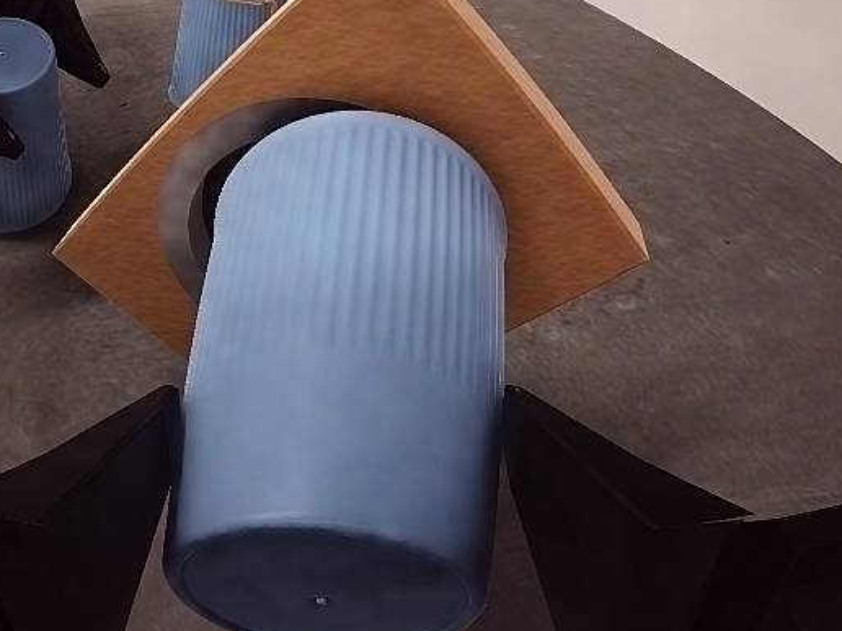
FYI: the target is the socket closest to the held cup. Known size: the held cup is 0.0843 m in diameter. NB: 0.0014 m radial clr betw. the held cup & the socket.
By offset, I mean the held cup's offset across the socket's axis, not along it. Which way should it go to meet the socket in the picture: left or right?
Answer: Left

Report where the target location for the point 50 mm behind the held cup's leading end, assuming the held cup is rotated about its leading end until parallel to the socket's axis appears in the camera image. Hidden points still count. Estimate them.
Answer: (326, 380)

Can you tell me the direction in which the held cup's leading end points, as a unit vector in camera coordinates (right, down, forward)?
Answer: [0.08, -0.59, 0.80]

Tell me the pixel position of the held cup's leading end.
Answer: (359, 245)

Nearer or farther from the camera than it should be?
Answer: nearer

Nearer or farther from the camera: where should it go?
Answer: farther

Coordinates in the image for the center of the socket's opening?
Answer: (320, 256)

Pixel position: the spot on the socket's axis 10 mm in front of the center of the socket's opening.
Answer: (313, 277)

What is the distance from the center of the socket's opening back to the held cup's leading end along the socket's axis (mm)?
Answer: 8.1 mm

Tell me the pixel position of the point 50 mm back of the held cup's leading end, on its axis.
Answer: (346, 371)

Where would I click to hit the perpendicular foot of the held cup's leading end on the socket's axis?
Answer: (314, 273)

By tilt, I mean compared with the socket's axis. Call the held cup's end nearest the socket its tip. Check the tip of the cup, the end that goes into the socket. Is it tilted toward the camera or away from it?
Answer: Away from it

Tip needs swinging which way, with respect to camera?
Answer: Toward the camera.

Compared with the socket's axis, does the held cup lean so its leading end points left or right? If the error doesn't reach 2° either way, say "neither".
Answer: Left

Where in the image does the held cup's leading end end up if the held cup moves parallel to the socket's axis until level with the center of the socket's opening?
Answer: (363, 228)
